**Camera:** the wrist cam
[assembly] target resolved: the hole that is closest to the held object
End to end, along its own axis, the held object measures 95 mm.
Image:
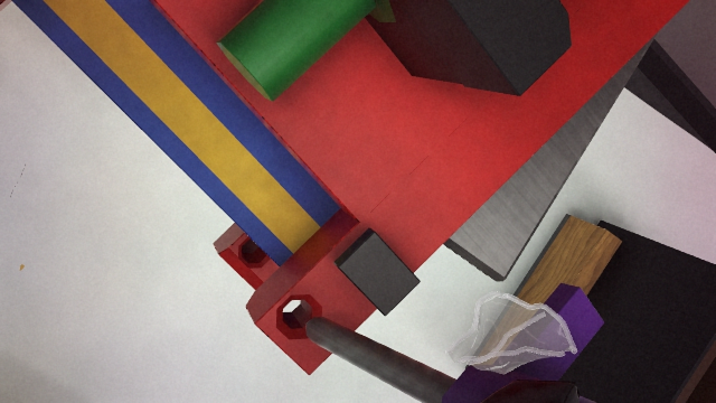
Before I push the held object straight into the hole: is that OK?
Not yet. Swing the held object's rear end 10° left and 7° down in the image, pivoting on its leading end. Shift the held object 2.1 mm left and 1.6 mm up in the image. Then slide it straight in.
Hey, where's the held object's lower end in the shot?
[309, 325]
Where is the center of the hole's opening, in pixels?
[299, 317]
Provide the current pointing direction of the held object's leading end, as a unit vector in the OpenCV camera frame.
[-0.46, -0.07, 0.88]
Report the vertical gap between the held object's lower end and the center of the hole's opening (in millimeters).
1.8
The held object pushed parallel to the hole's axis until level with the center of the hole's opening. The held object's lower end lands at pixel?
[307, 322]
